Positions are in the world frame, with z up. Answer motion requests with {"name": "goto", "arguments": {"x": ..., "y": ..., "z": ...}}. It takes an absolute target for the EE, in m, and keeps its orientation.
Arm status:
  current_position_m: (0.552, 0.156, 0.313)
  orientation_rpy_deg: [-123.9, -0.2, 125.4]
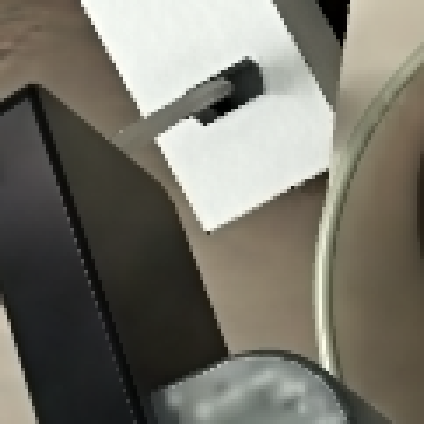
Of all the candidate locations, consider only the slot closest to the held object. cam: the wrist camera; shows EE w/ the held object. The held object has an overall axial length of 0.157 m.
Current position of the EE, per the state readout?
(0.552, 0.156, 0.313)
